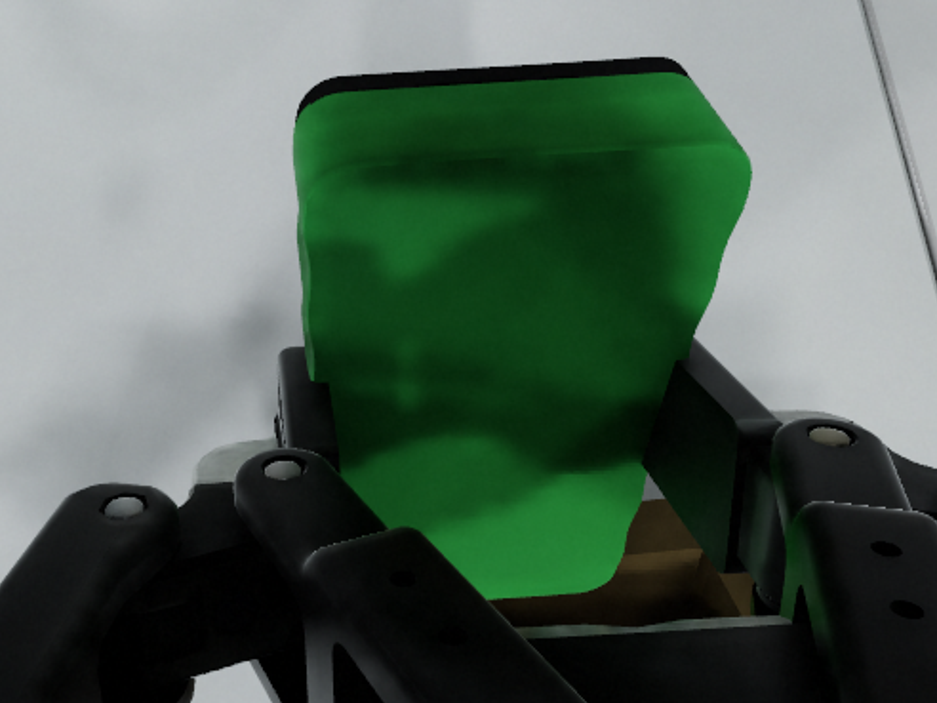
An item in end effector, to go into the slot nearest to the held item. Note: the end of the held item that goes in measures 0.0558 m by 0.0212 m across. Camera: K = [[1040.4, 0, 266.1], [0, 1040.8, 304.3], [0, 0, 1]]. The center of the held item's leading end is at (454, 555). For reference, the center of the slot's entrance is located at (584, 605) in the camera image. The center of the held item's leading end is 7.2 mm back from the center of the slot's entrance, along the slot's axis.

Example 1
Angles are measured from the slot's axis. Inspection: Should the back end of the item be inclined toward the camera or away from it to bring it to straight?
The back end should be inclined 7° away from the camera.
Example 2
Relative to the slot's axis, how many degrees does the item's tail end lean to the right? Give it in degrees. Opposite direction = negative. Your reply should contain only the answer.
3
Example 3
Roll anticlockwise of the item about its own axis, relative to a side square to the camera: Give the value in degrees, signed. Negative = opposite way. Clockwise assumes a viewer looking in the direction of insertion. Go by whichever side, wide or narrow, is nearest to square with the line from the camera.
16
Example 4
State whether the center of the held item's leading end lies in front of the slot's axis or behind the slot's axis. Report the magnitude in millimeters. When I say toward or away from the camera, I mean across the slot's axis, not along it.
behind, 0.7 mm
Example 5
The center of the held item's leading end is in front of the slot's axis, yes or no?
no
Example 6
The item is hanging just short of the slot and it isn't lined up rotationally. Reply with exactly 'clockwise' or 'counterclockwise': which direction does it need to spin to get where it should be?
counterclockwise
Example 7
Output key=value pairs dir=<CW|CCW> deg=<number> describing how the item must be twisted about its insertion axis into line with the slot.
dir=CCW deg=2
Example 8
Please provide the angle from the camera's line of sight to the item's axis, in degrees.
33°
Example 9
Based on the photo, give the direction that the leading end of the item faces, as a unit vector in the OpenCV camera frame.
[0.05, 0.72, 0.70]
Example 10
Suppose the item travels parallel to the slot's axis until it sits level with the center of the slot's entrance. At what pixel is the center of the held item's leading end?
(452, 578)
